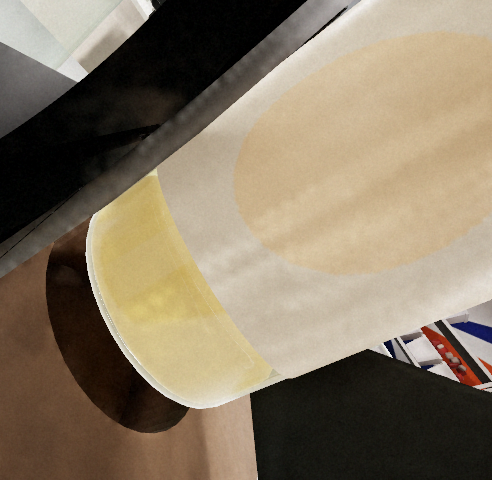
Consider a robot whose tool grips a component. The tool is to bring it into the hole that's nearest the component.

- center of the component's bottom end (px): (159, 297)
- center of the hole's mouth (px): (138, 308)
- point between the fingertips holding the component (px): (227, 241)
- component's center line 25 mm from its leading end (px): (227, 257)
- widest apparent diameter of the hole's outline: 227 px
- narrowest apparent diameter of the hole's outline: 134 px
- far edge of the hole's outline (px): (178, 288)
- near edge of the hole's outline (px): (59, 350)
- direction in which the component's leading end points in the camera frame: [-0.80, 0.52, 0.31]
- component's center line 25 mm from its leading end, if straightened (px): (228, 261)
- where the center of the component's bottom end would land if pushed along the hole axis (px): (137, 308)
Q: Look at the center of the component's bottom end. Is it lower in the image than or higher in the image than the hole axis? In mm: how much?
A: 0 mm
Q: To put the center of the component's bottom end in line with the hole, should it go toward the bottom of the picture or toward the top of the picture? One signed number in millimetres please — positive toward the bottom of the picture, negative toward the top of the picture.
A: 0
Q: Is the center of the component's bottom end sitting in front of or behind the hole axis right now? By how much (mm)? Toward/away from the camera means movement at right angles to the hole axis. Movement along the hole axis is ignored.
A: 0 mm
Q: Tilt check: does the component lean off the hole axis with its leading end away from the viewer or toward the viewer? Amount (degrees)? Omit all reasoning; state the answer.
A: toward, 3 deg
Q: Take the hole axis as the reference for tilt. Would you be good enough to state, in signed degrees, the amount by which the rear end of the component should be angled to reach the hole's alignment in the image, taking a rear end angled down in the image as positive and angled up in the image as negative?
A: +3°
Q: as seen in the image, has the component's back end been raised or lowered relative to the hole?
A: it's been raised.
